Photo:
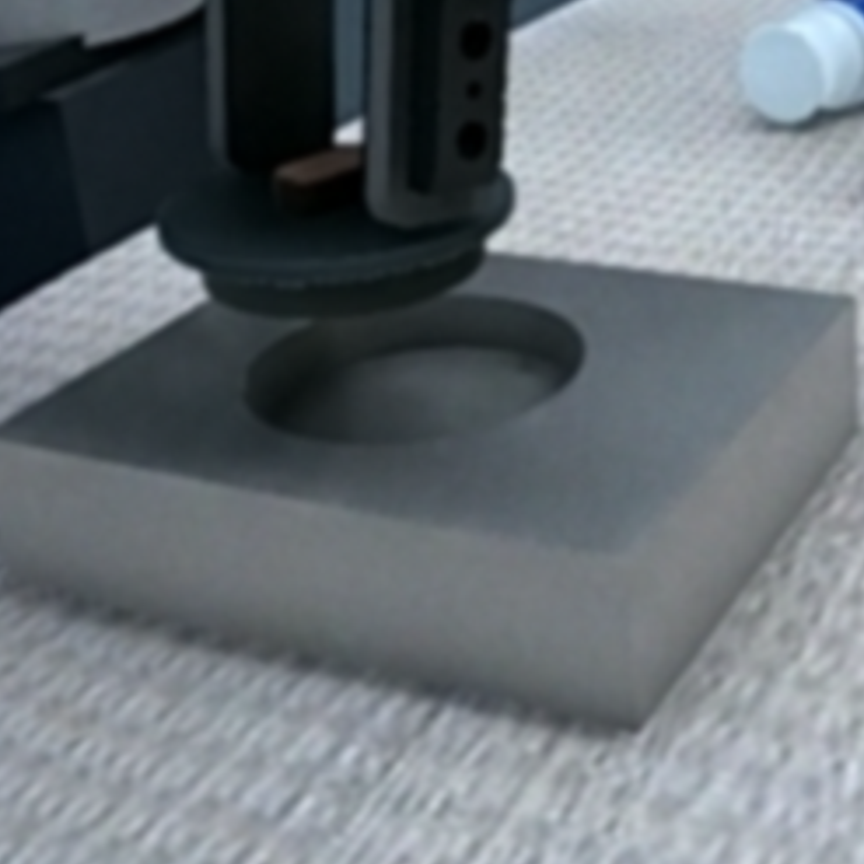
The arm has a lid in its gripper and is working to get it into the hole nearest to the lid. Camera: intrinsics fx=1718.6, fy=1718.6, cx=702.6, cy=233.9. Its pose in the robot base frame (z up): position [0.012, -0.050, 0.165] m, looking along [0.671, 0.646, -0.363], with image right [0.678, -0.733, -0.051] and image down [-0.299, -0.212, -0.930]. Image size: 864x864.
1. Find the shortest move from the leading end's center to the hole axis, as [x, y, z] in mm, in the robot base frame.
[12.2, 0.3, 0.0]
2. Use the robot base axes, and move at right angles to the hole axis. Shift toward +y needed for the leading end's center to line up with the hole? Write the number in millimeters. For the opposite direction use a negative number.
0
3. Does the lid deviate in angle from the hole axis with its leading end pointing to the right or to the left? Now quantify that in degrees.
Left, 1°
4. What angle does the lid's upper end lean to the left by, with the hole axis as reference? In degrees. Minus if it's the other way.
-1
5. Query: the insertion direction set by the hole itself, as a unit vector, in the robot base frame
[0.00, 0.00, -1.00]
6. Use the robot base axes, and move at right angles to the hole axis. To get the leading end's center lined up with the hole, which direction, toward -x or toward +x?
+x
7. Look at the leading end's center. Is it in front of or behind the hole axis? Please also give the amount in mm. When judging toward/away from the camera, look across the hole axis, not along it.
In front, 7 mm
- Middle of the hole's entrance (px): (415, 362)
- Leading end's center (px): (346, 263)
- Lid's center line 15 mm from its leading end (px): (336, 182)
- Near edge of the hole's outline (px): (428, 440)
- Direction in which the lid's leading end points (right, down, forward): [0.03, 0.93, 0.36]
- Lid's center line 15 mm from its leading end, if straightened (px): (335, 182)
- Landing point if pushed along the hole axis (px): (363, 386)
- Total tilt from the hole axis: 1°
